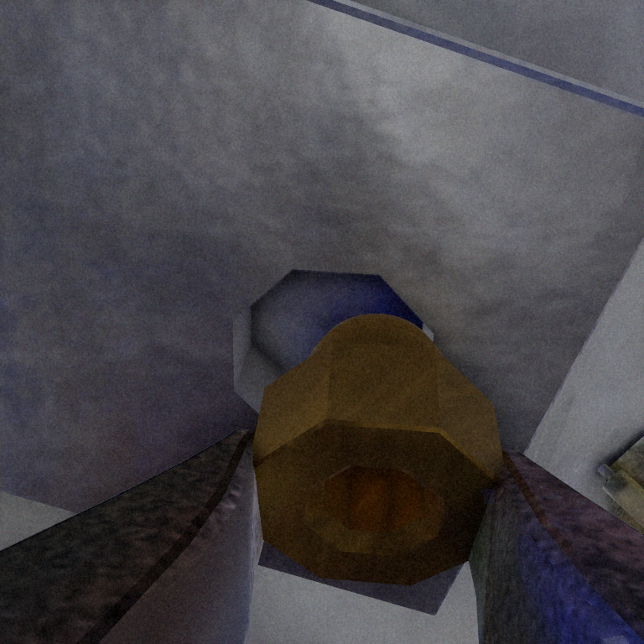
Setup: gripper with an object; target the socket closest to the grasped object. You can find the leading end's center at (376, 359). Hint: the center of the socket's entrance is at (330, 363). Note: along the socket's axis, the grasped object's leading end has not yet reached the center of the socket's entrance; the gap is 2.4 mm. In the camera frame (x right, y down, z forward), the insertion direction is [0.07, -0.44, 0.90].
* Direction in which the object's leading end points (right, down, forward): [0.08, -0.60, 0.79]
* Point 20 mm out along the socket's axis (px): (318, 464)
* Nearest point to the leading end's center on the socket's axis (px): (329, 373)
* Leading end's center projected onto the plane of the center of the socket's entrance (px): (376, 349)

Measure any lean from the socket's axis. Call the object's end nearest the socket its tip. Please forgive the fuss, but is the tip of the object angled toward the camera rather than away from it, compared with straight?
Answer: Yes

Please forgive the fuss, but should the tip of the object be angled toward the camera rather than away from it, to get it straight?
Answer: No

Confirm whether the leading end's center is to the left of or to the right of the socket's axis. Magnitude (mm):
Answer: Right, 5.4 mm

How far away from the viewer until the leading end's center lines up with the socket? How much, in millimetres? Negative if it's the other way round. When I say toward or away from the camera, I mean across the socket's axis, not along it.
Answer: 2.3
